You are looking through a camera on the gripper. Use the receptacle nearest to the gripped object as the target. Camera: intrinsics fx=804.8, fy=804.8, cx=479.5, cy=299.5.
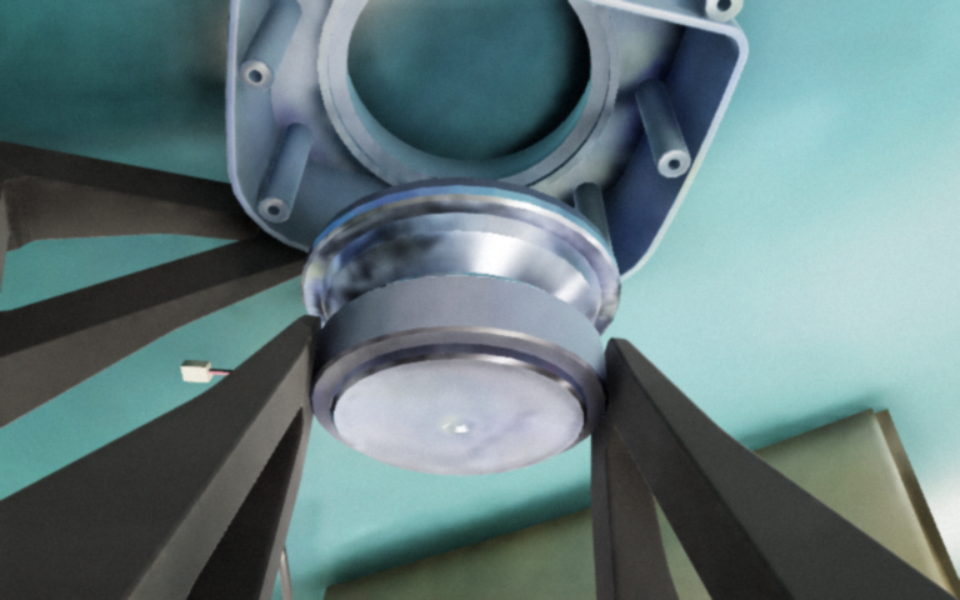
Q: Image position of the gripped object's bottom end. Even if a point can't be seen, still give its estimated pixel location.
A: (461, 286)
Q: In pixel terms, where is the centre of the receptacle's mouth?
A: (466, 147)
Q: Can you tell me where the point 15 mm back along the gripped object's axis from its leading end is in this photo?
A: (460, 362)
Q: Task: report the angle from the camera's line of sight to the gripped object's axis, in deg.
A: 53
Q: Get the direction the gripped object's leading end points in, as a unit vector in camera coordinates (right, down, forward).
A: [0.00, -0.81, 0.59]
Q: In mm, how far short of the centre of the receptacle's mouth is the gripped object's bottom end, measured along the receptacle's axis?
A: 15.1 mm
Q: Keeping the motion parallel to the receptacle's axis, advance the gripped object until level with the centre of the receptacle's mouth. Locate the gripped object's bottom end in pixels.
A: (463, 233)
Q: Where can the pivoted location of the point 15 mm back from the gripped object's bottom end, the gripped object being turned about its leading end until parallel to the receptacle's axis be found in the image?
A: (459, 349)
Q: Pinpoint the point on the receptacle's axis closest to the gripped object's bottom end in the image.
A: (465, 198)
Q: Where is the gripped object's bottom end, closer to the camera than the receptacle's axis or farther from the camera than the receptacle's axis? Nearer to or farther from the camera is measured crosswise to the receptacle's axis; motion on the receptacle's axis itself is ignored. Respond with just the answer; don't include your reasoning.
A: farther
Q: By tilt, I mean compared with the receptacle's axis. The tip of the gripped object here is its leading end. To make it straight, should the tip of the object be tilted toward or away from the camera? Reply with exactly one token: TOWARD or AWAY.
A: AWAY
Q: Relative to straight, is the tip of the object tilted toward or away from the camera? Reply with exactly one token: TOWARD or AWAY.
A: TOWARD
